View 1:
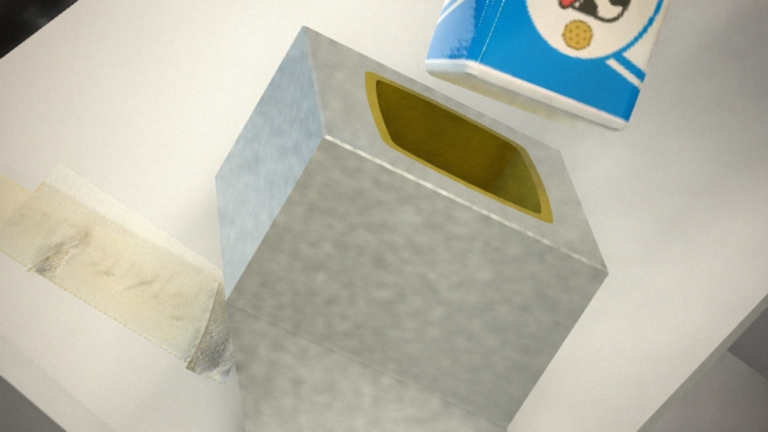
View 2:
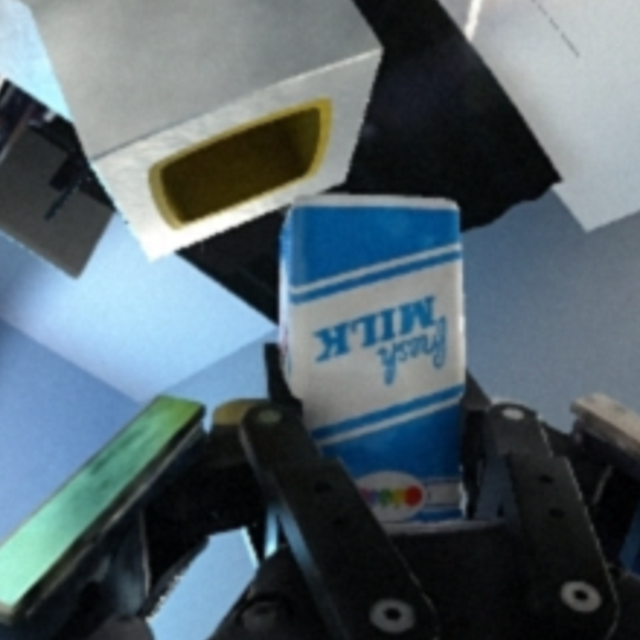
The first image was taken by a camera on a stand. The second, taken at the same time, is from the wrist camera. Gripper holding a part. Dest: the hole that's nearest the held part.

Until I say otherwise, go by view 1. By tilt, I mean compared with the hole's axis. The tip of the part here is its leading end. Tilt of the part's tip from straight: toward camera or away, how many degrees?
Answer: Toward, 20°
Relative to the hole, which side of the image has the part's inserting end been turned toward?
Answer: Right
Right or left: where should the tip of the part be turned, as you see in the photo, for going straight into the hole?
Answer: left
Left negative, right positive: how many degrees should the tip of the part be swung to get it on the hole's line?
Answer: -12°
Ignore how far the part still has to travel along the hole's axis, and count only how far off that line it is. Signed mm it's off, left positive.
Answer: -7.1 mm
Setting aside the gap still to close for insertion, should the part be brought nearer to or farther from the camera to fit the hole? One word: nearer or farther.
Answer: farther
